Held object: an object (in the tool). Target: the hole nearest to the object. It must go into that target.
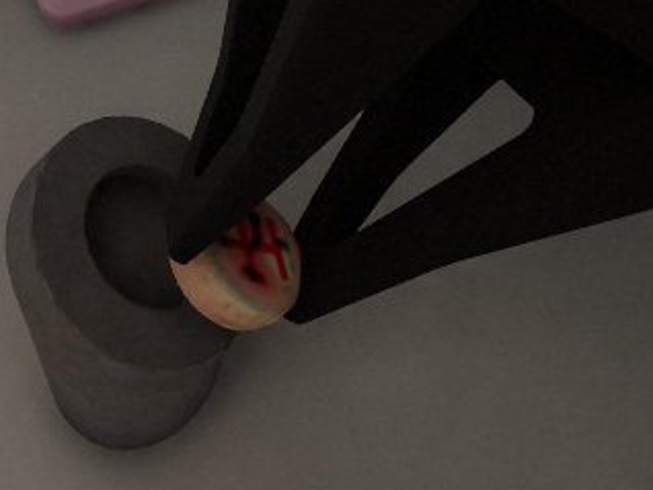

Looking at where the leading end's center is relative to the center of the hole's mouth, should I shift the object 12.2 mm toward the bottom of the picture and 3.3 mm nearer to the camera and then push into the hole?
Not yet. That move goes the wrong way. Swing the object's back end 4.9° toward the bottom of the picture and 5.5° nearer to the camera, pivoting on its leading end. Shift the object 12.2 mm toward the top of the picture and 3.3 mm nearer to the camera. Then guide it straight in.
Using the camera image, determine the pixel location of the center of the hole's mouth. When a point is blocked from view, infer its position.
(150, 233)
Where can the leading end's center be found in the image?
(221, 265)
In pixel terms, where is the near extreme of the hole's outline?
(94, 263)
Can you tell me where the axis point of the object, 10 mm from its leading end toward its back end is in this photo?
(251, 245)
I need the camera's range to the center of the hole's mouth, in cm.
18.1 cm
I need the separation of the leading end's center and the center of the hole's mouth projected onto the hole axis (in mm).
11.5
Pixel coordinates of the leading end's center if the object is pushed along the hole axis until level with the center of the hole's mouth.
(190, 281)
